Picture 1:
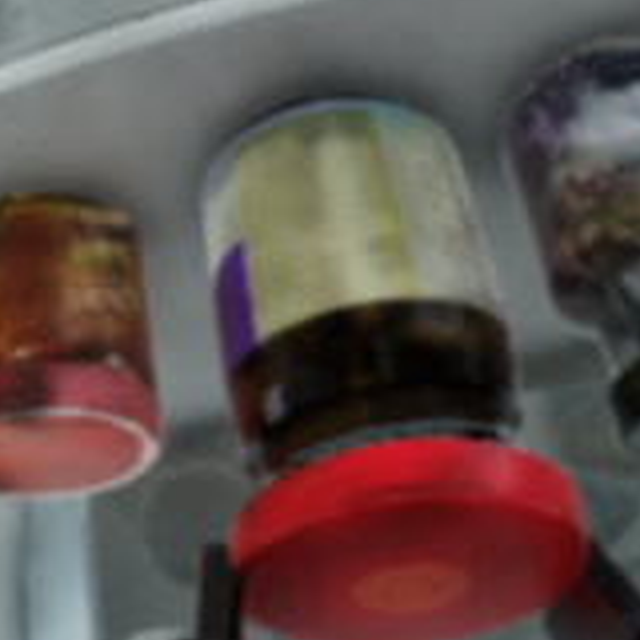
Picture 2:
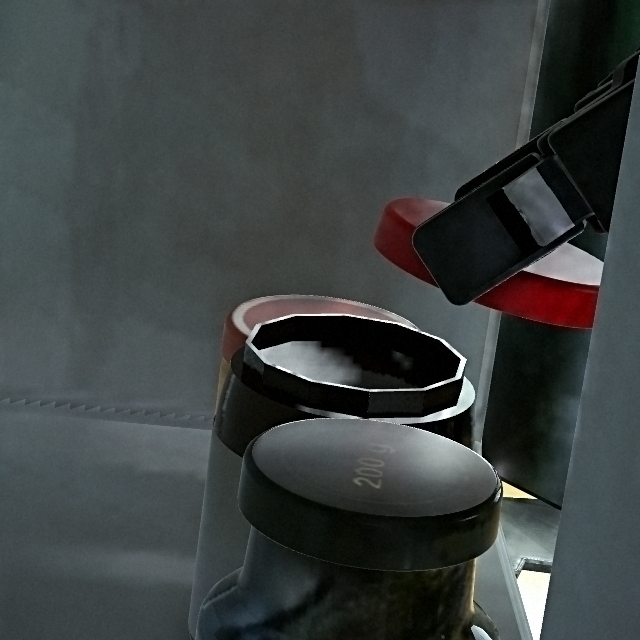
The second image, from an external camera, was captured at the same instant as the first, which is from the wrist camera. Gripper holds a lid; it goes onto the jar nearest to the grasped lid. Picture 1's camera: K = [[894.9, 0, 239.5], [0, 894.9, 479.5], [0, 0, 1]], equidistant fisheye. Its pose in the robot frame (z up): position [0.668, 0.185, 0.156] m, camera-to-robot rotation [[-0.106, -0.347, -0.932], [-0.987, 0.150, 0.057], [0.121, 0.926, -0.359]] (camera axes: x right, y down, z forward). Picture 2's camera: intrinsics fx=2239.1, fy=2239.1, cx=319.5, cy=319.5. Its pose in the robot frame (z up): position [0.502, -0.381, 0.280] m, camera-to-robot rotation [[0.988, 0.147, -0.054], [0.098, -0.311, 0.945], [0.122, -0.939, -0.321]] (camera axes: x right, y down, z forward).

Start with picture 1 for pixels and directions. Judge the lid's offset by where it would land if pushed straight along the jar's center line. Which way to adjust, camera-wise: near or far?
Far.
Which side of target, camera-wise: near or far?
Near.
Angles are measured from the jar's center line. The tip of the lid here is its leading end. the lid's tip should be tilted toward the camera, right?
yes
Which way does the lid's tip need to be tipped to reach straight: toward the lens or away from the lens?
Toward the lens, by 11°.
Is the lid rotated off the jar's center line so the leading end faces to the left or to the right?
Right
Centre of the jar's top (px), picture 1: (390, 475)
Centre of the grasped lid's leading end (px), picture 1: (405, 534)
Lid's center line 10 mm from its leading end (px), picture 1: (411, 584)
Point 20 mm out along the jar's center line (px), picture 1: (406, 561)
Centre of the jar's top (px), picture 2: (356, 350)
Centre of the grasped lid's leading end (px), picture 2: (491, 280)
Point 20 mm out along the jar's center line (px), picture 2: (366, 277)
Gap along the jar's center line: 23 mm
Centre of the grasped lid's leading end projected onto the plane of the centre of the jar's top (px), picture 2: (478, 364)
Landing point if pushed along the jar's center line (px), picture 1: (383, 419)
